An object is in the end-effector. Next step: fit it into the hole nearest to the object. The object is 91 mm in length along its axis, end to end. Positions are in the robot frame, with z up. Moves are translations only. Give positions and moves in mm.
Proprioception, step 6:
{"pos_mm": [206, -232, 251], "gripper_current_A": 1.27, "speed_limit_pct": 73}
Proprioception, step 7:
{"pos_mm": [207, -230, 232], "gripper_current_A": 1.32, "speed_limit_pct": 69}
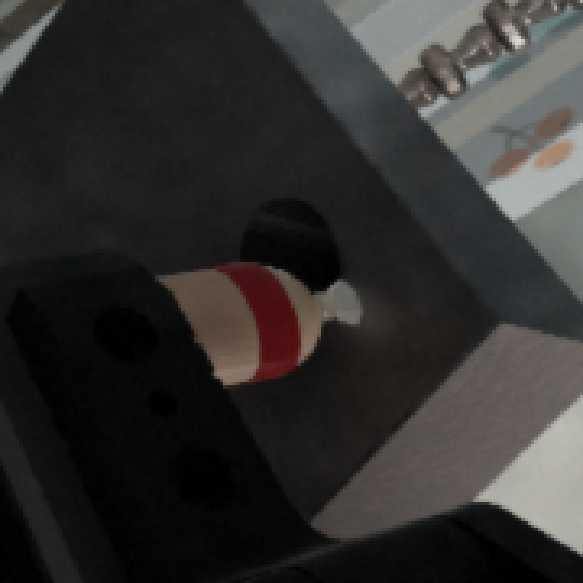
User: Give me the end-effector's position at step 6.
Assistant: [206, -232, 251]

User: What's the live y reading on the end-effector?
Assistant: -230 mm
